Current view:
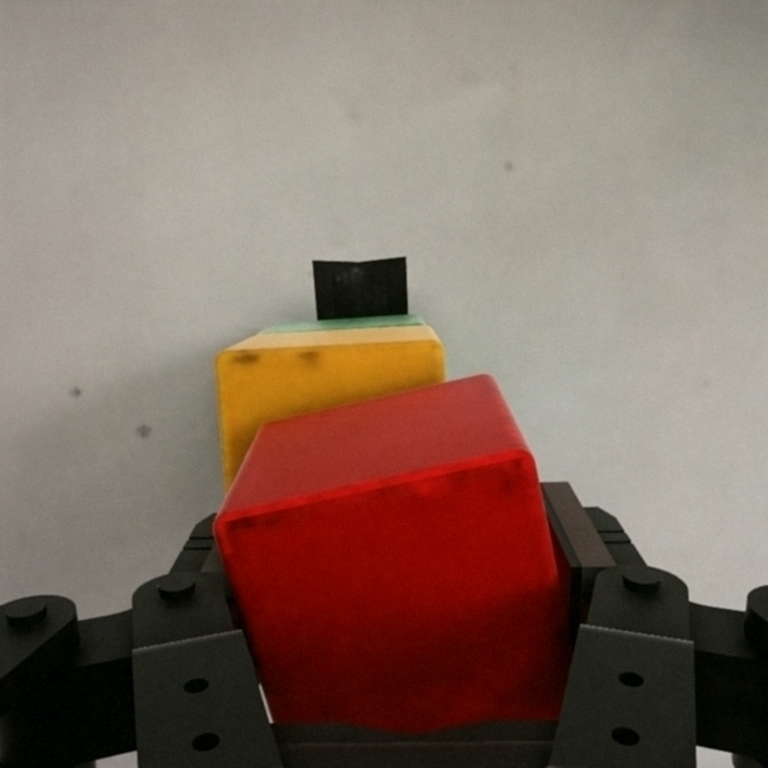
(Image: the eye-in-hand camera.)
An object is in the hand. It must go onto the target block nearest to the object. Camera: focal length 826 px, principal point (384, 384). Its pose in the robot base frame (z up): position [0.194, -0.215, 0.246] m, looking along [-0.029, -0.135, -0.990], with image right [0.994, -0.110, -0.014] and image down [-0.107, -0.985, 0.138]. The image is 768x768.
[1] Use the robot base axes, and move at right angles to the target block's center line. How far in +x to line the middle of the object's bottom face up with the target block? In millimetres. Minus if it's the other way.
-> -13
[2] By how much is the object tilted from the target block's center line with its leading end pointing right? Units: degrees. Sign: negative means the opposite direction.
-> -0.4
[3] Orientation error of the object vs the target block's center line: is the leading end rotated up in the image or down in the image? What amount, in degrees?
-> up, 7.0°
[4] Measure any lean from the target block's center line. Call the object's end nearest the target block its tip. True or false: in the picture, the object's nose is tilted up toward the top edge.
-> True
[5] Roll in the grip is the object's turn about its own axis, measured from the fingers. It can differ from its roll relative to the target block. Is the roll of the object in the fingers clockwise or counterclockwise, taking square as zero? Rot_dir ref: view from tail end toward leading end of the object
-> counterclockwise
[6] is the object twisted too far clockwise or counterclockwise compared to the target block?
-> counterclockwise
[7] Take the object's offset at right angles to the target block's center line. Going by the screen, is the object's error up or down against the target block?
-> The error is down on the screen.
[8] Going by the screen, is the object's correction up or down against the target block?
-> The correction is up on the screen.
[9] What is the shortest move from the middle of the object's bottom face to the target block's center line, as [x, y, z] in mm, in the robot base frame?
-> [-12.8, 9.6, 0.0]
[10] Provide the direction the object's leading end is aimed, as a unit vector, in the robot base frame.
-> [0.01, 0.12, -0.99]
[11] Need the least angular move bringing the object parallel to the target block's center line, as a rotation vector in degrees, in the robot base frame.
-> [-7, 0, 0]
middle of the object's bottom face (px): (401, 506)
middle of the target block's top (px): (334, 460)
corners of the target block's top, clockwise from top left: (212, 353), (442, 341), (452, 563), (231, 574)
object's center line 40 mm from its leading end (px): (405, 610)
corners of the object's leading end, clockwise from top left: (258, 422), (491, 369), (537, 586), (318, 631)
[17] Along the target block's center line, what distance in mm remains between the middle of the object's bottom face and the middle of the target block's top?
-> Hard to tell from nearly end-on: roughly 0 to 15 mm. A side view would settle it.
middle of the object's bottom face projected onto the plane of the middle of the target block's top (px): (401, 499)
